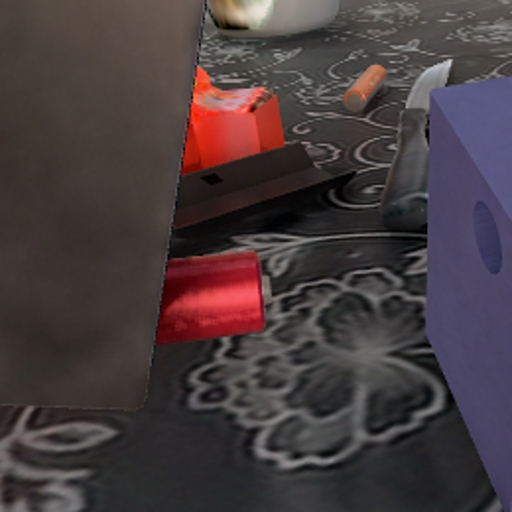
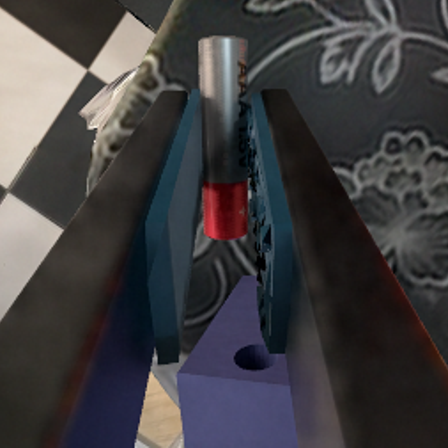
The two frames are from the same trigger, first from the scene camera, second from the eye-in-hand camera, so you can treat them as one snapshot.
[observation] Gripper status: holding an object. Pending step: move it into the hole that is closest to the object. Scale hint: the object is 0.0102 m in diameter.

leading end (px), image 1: (270, 289)
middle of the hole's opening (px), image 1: (487, 237)
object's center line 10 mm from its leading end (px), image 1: (187, 299)
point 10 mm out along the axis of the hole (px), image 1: (421, 252)
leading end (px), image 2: (225, 237)
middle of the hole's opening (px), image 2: (255, 356)
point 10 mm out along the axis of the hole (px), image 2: (252, 318)
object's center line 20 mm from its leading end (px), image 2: (224, 151)
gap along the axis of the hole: 31.3 mm
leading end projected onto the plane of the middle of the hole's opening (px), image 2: (238, 363)
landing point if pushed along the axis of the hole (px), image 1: (498, 237)
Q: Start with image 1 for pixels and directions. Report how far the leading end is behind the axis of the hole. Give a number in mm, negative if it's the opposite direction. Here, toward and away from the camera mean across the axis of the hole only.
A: -4.8
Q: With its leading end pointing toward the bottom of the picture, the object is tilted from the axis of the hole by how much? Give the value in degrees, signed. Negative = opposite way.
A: 6
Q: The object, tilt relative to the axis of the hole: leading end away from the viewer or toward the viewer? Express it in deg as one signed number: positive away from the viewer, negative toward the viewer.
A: -2
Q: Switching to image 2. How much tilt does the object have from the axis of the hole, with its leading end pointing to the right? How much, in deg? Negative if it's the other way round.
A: -5
